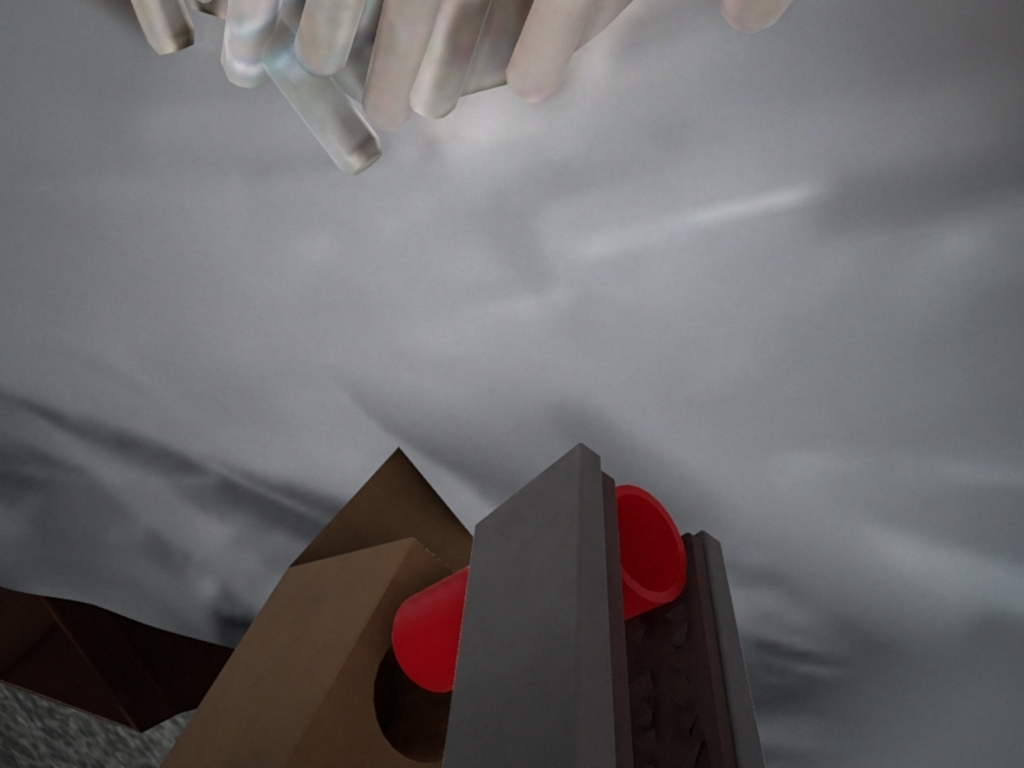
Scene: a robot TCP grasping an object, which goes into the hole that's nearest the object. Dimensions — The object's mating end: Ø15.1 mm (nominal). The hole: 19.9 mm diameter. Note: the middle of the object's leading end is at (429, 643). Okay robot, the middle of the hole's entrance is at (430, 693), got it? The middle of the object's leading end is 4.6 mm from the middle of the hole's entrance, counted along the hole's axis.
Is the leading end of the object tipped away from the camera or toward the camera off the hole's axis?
Toward

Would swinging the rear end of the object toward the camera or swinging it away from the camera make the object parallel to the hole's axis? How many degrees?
Toward, 6 deg

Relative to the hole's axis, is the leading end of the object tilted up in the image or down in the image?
Down

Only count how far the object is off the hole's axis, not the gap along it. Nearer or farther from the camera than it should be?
nearer

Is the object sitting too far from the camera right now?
No

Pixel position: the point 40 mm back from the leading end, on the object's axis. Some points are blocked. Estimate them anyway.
(621, 553)

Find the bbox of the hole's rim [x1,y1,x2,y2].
[373, 626, 483, 762]

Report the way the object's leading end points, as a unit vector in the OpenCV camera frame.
[-0.65, 0.44, 0.62]

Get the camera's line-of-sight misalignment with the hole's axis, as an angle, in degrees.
33 deg

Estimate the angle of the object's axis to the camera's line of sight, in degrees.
41 deg

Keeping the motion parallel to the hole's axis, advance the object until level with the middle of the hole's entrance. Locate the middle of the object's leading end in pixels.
(413, 645)

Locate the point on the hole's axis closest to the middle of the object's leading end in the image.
(447, 692)
